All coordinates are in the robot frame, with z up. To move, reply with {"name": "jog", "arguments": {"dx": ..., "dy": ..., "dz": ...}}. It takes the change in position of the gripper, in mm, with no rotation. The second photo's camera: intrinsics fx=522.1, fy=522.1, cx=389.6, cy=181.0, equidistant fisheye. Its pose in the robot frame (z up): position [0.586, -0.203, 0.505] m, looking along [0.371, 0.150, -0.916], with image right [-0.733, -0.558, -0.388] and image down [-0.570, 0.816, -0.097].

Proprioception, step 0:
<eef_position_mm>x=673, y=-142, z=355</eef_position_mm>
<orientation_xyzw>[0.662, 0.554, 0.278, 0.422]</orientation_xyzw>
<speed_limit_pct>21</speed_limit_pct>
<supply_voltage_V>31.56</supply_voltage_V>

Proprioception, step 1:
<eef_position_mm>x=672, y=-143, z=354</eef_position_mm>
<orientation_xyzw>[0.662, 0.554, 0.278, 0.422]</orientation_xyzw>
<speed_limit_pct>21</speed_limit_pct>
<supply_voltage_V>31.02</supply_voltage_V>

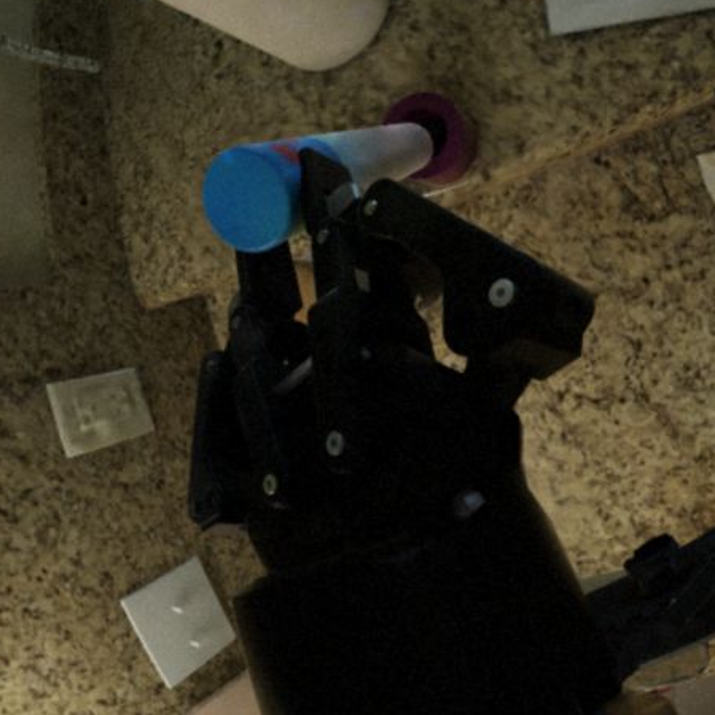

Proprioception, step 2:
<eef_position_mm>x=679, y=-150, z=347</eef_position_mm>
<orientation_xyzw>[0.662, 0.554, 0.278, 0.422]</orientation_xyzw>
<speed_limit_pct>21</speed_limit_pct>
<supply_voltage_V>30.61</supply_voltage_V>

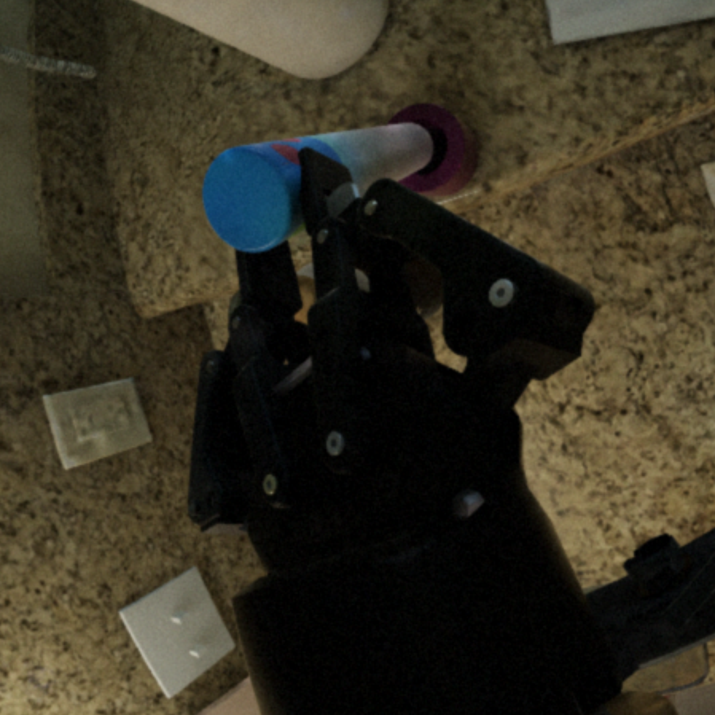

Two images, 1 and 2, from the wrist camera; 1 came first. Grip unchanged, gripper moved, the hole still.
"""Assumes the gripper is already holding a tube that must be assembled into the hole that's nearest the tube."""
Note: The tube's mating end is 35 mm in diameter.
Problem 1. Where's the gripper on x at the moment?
679 mm

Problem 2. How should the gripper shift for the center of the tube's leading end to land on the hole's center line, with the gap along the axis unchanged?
{"name": "jog", "arguments": {"dx": -4, "dy": -4, "dz": 0}}

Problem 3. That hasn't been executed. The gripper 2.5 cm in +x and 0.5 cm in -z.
{"name": "jog", "arguments": {"dx": 25, "dy": 0, "dz": -5}}
